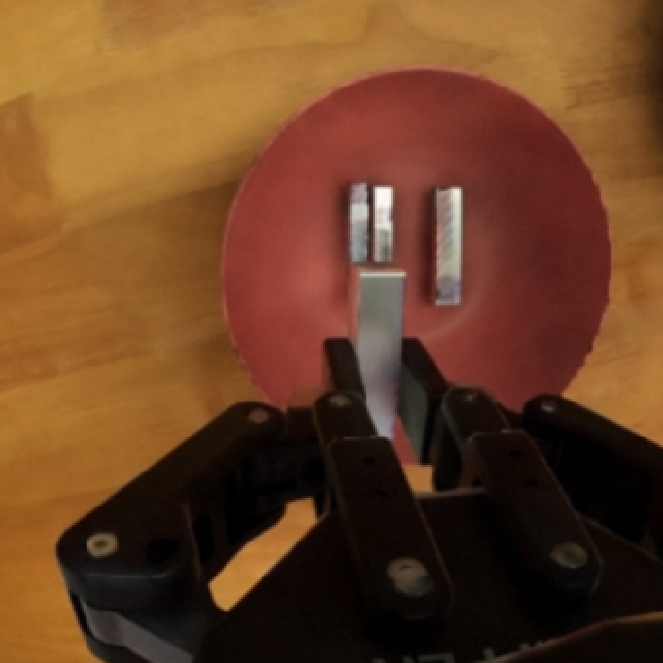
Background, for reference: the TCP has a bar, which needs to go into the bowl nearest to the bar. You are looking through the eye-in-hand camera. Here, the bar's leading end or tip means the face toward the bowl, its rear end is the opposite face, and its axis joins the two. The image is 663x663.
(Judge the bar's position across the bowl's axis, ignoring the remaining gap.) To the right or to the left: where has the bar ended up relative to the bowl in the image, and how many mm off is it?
To the left, 34.9 mm
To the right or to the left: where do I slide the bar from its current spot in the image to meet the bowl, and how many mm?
To the right, 34.9 mm
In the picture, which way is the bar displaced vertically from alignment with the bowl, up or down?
Down
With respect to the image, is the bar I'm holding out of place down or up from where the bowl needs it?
down
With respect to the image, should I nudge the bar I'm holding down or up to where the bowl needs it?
up
